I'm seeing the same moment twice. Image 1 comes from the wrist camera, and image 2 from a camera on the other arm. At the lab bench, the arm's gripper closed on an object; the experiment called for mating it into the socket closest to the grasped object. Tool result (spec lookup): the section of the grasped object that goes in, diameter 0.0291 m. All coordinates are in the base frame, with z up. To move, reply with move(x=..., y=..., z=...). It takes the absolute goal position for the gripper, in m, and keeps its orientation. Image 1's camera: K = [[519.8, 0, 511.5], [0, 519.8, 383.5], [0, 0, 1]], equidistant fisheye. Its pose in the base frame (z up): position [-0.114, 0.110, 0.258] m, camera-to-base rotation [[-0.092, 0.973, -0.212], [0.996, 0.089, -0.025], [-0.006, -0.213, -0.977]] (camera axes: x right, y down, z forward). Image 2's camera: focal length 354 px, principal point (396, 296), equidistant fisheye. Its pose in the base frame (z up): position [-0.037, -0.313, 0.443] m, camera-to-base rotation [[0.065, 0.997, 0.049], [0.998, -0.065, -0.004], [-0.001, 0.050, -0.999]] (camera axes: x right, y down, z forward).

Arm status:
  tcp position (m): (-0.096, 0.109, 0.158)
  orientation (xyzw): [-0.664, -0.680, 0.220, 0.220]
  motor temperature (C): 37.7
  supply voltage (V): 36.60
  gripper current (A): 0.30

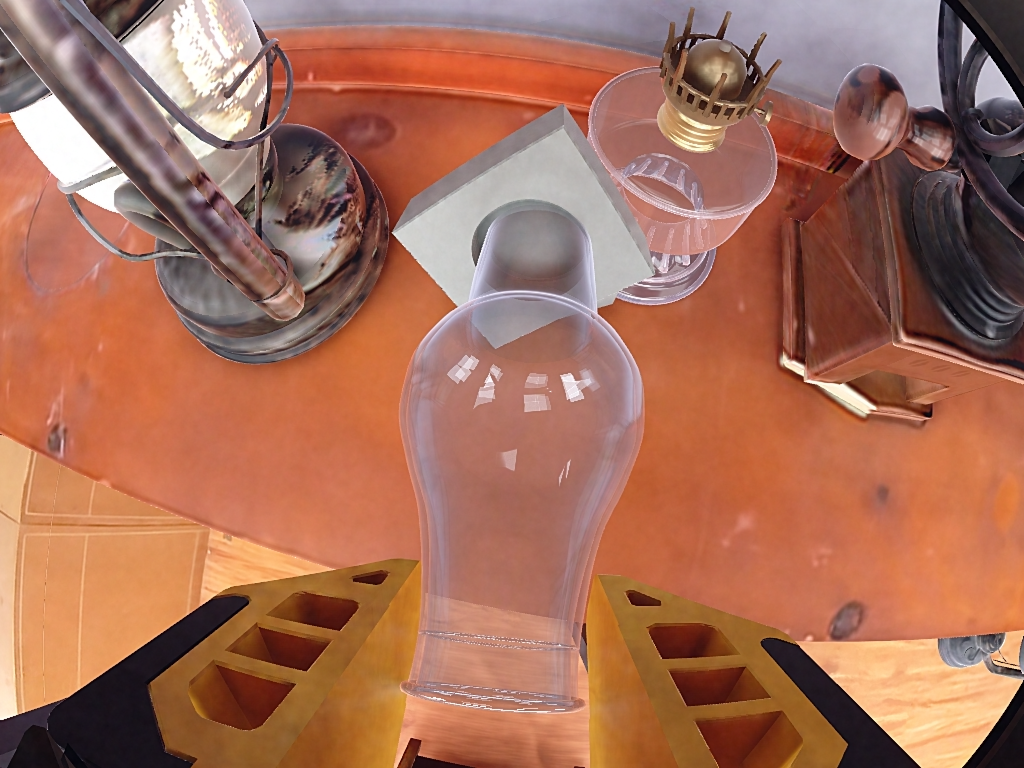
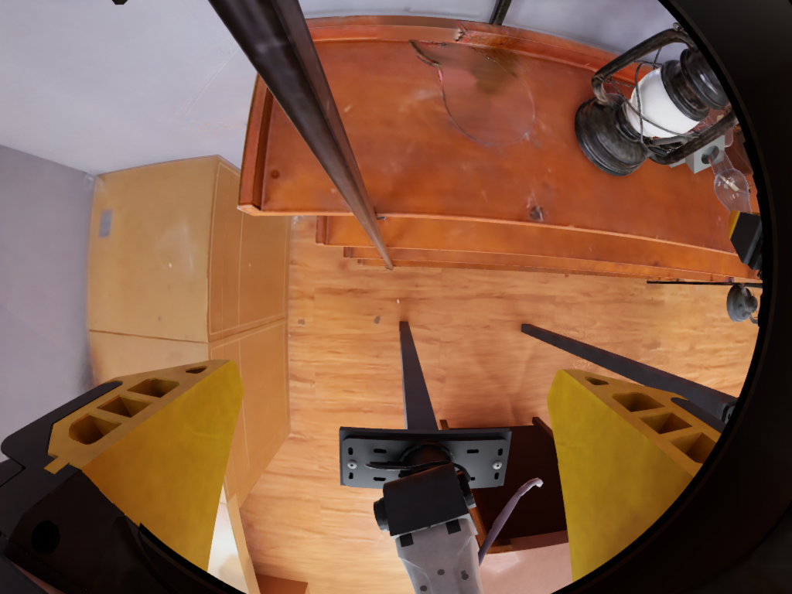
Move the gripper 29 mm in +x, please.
move(x=-0.067, y=0.109, z=0.158)
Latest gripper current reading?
0.30 A
